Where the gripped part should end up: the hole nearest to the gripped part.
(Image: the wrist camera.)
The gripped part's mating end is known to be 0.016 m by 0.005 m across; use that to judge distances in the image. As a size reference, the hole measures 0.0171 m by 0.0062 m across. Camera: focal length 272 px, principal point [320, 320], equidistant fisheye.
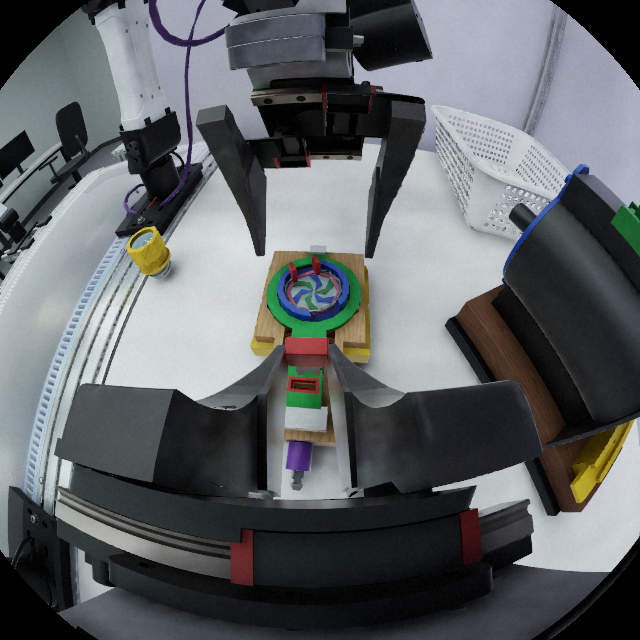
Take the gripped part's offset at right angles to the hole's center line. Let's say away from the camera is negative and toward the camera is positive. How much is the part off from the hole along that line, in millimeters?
-1.8 mm

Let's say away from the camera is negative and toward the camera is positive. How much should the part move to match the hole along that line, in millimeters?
+1.8 mm

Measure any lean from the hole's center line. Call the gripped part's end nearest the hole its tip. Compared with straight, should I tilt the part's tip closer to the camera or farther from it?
Closer to the camera.

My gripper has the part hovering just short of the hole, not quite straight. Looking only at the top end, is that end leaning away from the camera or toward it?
Toward the camera.

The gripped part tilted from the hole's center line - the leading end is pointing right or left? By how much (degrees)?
0°
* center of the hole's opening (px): [303, 384]
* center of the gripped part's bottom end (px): [309, 373]
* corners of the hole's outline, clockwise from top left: [292, 379], [315, 381], [315, 390], [291, 388]
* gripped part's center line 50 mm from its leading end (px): [306, 347]
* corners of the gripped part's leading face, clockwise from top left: [299, 370], [320, 371], [320, 376], [299, 375]
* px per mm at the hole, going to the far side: 1.3
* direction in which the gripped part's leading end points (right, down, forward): [0.00, 0.45, 0.89]
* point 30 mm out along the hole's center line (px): [299, 370]
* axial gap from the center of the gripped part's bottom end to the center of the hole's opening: 16.3 mm
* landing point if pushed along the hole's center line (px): [310, 381]
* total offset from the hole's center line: 6.2 mm
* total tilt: 4°
